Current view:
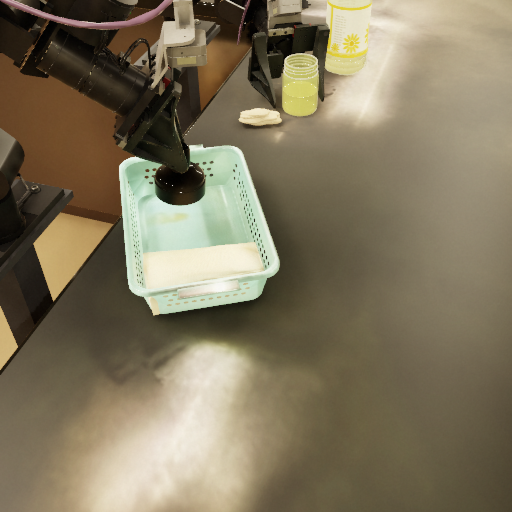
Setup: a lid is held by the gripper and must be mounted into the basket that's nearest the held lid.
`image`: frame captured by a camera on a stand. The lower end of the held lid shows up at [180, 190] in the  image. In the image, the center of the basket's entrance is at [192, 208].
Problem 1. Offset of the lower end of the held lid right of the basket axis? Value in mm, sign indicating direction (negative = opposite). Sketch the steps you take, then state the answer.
Bottom at [180, 190], basket at [192, 208]
Gap along the axis ≈ 11.8 mm
Pushed straight in, it lands at [181, 197]
Its miss has a component of 9.5 px left
Scale that way ≈ 0.77 px/mm
Offset = 9.5 / 0.77 = 12.3 mm
Answer: -12.3

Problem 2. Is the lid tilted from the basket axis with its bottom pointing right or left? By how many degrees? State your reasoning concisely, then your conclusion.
Bottom at [180, 190]
20 mm back along its center line: [179, 177]
If it were straight, that would be at [178, 177]
The difference has a component of 1.1 px right
At about 0.79 px/mm, that's 1.1 / 0.79 = 1.4 mm
Its tail end leans asin(1.4 / 20) = 4° that way, so its bottom points left
Answer: 4 deg left

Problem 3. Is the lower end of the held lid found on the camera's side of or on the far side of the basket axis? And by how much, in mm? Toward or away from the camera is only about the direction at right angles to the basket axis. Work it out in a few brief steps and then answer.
Bottom at [180, 190], basket at [192, 208]
Gap along the axis ≈ 11.8 mm
Pushed straight in, it lands at [181, 197]
Its miss has a component of 12.2 px away from the camera
Scale that way ≈ 0.47 px/mm
Offset = 12.2 / 0.47 = 26.0 mm
Answer: 26.0 mm to the far side
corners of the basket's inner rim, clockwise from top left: [121, 159], [237, 145], [278, 269], [133, 291]
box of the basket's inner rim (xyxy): [121, 145, 278, 291]
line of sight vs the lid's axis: 53 deg
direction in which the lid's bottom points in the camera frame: [-0.06, 0.73, 0.68]
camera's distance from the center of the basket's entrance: 81.7 cm
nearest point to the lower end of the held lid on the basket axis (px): [191, 201]
